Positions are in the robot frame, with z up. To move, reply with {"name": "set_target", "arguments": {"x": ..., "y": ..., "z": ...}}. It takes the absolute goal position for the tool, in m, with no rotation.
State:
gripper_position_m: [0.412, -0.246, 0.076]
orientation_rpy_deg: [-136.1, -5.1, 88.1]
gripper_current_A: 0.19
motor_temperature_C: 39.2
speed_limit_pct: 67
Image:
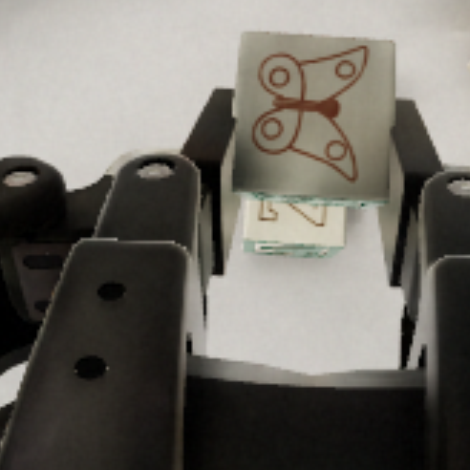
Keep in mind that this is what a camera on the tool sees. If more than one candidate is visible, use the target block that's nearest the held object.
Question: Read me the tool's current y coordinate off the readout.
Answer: -0.246

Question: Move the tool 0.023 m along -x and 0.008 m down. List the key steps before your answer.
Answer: Now at [0.412, -0.246, 0.076]
Move by [-0.023, 0.000, -0.008]
x: 0.412 - 0.023 = 0.389
y: -0.246 + 0.000 = -0.246
z: 0.076 - 0.008 = 0.068
Answer: {"name": "set_target", "arguments": {"x": 0.389, "y": -0.246, "z": 0.068}}

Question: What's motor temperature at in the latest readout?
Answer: 39.2 C
